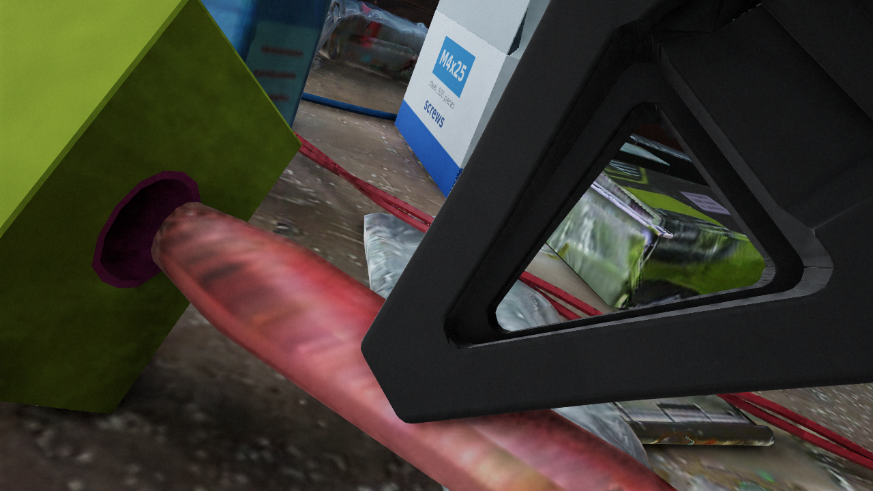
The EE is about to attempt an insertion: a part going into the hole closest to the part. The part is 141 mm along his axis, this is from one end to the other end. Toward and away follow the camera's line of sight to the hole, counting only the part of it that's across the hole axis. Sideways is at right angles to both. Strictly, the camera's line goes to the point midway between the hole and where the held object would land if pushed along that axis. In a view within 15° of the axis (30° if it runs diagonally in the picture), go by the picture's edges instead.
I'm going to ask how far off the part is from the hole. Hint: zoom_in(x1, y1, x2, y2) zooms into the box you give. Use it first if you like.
zoom_in(50, 21, 520, 491)
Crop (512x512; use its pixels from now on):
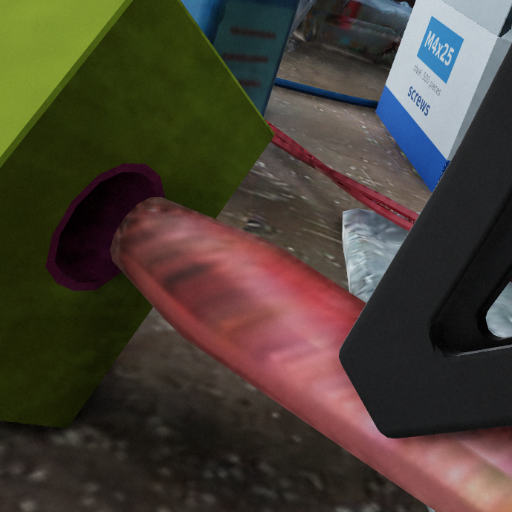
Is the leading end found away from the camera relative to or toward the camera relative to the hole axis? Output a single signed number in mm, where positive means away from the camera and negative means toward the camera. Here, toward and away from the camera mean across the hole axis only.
0
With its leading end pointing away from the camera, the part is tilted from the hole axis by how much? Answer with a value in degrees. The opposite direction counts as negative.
-1
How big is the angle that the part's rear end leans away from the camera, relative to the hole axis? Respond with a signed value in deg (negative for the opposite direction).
1
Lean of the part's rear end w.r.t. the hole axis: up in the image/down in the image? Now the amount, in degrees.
down, 1°
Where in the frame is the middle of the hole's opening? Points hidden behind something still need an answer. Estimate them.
(109, 228)
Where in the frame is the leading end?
(140, 231)
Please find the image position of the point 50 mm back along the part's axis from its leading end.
(375, 387)
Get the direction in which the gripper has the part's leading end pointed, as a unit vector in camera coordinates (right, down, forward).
[-0.83, -0.49, 0.26]
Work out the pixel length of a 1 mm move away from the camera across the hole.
3.6
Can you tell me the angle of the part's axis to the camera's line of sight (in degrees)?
57°
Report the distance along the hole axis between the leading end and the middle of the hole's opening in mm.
5 mm
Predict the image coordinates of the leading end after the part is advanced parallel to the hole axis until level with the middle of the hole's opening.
(118, 217)
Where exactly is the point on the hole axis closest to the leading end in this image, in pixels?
(132, 242)
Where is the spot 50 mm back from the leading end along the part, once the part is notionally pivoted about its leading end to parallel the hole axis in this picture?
(378, 380)
